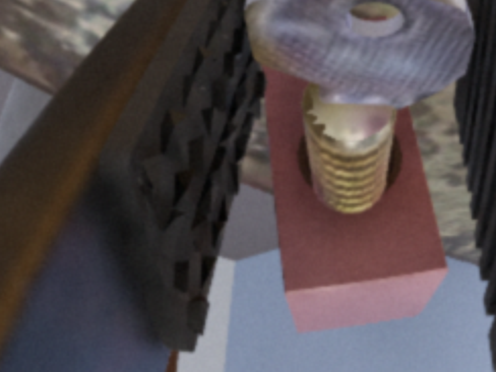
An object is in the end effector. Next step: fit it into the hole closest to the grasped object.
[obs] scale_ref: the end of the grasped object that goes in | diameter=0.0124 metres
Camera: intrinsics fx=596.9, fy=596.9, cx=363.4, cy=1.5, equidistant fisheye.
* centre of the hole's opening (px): (349, 154)
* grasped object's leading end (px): (348, 181)
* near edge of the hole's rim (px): (347, 196)
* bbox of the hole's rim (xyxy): [304, 115, 395, 197]
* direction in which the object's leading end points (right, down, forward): [-0.02, 0.61, 0.79]
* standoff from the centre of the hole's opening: 0.0027 m
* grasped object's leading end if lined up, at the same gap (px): (350, 147)
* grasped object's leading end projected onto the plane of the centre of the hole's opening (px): (348, 187)
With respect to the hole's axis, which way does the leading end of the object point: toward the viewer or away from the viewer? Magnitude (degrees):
away, 3.4°
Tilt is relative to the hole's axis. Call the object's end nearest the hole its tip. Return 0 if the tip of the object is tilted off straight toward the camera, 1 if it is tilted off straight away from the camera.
1
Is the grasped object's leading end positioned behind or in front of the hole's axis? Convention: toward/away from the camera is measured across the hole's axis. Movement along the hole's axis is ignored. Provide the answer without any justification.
in front
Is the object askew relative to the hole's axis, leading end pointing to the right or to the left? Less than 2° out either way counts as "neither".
neither
